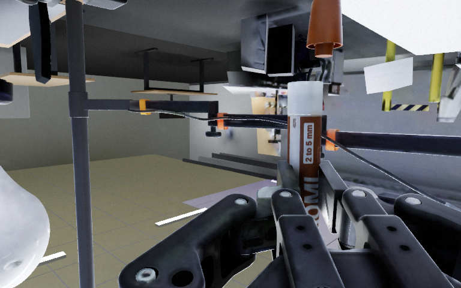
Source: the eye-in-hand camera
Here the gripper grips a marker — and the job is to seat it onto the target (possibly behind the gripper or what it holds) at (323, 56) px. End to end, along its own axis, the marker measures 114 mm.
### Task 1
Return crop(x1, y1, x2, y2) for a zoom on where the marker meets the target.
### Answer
crop(240, 30, 380, 170)
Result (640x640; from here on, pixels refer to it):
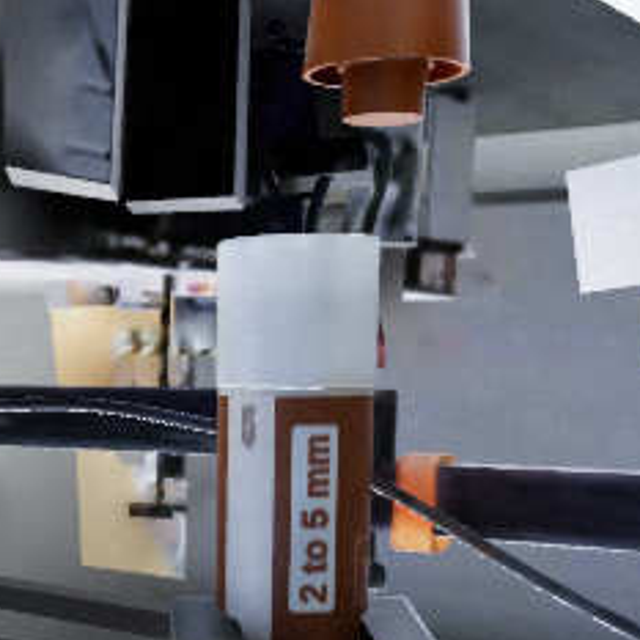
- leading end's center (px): x=298, y=239
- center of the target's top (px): x=382, y=119
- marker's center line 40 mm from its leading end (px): x=291, y=588
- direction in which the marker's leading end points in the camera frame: [-0.01, -0.99, -0.12]
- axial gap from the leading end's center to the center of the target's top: 15 mm
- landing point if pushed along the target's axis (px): x=303, y=108
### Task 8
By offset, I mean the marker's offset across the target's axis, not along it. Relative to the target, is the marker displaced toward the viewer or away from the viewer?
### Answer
Toward the viewer
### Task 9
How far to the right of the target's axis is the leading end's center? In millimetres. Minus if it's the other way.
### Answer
-9
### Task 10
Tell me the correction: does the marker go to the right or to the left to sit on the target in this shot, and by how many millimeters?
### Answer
To the right, 9 millimeters
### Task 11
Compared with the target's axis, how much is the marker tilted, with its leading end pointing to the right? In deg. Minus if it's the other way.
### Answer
-1
